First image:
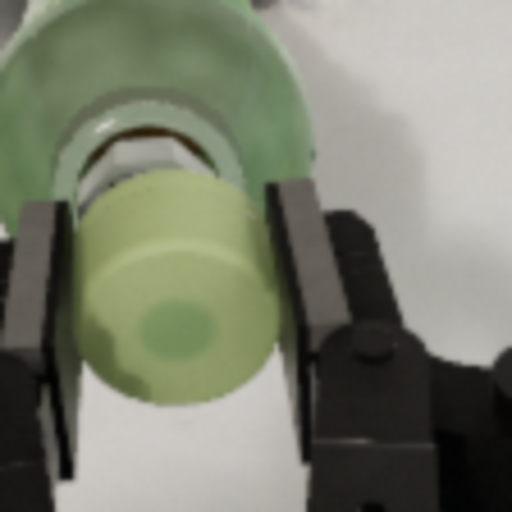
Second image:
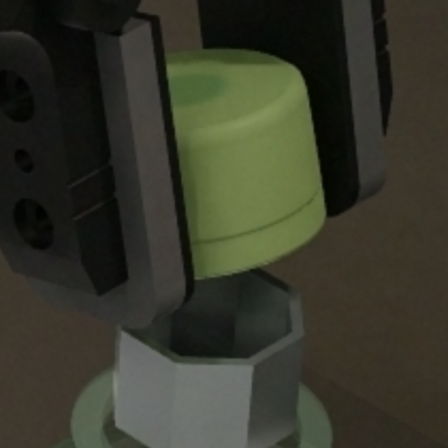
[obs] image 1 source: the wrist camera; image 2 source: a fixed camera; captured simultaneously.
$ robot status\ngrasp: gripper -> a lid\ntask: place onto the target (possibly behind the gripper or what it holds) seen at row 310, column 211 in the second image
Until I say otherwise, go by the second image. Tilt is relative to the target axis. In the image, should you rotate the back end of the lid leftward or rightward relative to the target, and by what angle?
Rightward, 12°
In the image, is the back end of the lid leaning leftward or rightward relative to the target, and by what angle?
Leftward, 12°
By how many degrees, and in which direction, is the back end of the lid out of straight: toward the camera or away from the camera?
11°, away from the camera
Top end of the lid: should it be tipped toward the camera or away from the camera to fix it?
toward
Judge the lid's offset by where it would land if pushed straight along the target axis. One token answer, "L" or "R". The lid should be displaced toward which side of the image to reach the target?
R
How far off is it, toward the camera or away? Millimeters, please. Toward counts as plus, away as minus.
+3 mm
